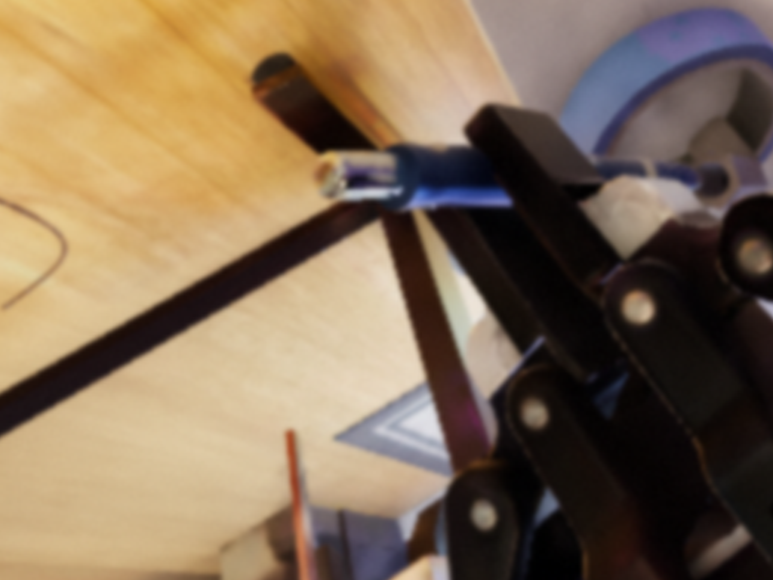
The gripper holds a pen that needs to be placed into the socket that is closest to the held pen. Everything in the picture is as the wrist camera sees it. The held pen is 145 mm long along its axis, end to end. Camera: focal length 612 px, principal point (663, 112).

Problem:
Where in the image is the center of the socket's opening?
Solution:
(711, 180)
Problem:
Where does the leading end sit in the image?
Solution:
(699, 179)
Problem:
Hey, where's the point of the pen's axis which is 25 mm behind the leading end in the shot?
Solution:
(672, 179)
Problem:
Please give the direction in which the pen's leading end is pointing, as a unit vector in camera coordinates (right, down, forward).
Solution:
[0.39, 0.11, 0.91]
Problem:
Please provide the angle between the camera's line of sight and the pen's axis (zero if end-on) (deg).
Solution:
20
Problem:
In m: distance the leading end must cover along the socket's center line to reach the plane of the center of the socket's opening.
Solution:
Hard to tell from this far: probably 0.0000 to 0.0170 m. A closer look would help.
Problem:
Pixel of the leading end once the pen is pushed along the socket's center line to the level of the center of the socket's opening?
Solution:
(706, 179)
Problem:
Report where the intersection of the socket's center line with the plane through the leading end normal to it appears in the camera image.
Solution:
(704, 179)
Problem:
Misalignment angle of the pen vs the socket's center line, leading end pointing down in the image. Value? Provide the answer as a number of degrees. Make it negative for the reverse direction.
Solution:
0
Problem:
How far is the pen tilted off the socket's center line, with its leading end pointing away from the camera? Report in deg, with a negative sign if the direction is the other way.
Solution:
0
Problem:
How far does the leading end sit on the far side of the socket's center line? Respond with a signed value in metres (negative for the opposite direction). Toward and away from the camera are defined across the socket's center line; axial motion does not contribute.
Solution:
+0.0017
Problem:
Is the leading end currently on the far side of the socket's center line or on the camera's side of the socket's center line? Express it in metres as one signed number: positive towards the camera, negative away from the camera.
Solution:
-0.0017
